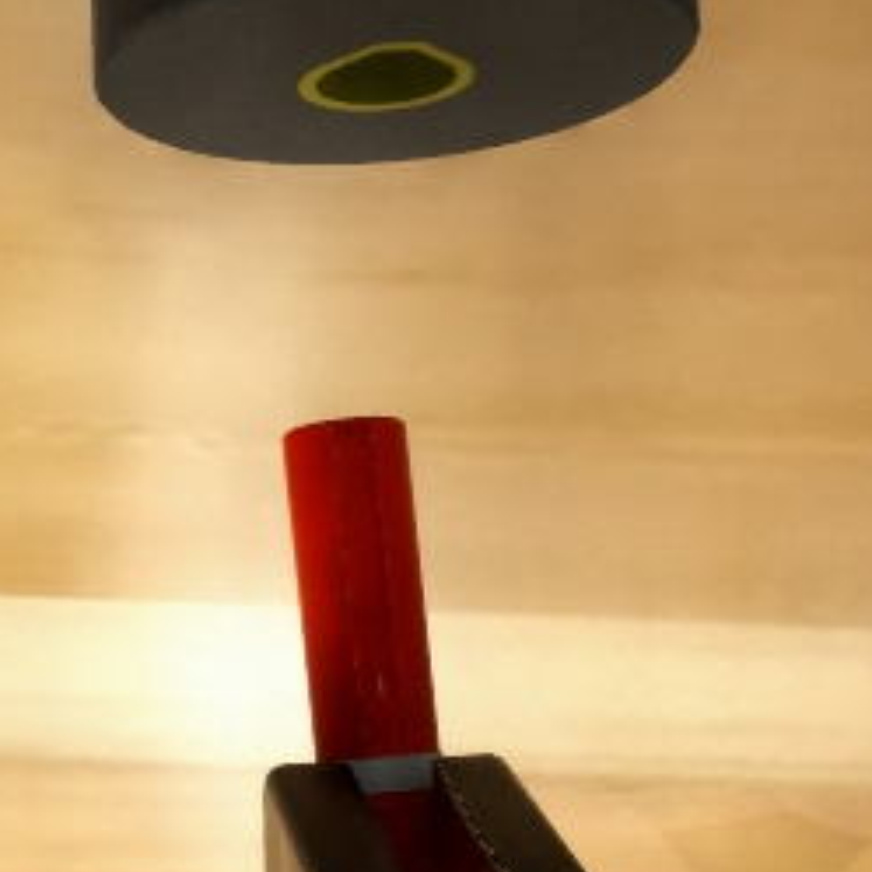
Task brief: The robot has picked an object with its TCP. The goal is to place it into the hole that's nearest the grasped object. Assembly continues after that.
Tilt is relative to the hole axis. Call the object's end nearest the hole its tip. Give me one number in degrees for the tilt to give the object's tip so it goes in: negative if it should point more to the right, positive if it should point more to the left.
-4°
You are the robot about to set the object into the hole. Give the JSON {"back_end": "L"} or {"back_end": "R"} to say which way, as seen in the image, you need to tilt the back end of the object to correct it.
{"back_end": "L"}
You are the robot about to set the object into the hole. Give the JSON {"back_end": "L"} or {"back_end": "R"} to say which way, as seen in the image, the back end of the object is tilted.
{"back_end": "R"}
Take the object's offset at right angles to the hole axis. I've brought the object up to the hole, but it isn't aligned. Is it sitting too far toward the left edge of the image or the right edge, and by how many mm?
The left edge, 5 mm
